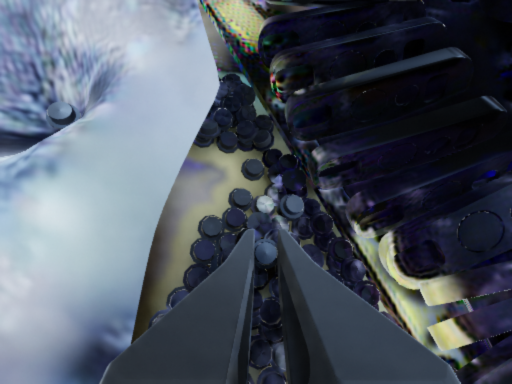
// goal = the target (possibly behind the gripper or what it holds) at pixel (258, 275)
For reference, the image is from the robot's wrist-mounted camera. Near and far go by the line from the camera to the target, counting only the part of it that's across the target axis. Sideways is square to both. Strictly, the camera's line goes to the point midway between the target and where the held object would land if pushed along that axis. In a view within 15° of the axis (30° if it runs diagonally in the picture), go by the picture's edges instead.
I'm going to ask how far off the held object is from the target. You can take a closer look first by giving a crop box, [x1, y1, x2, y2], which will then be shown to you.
[210, 210, 310, 310]
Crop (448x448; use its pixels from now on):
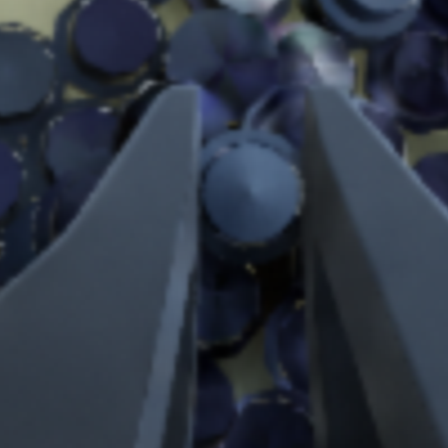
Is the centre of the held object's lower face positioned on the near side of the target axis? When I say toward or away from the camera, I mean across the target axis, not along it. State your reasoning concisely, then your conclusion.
Leading end at (248, 196), target at (215, 293)
Gap along the axis ≈ 5.9 mm
Pushed straight on, it lands at (233, 205)
Its miss has a component of 53.2 px to the far side
Scale that way ≈ 9.45 px/mm
Offset = 53.2 / 9.45 = 5.6 mm
Answer: no
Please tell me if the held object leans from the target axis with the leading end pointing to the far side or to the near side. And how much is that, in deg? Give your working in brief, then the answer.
If it were straight, the held object would be seen about 18° from end-on
It's seen about 4° from end-on
Its tail end leans 18 - 4 = 14° to the near side, so its leading end points to the far side
Answer: far side, 14 degrees
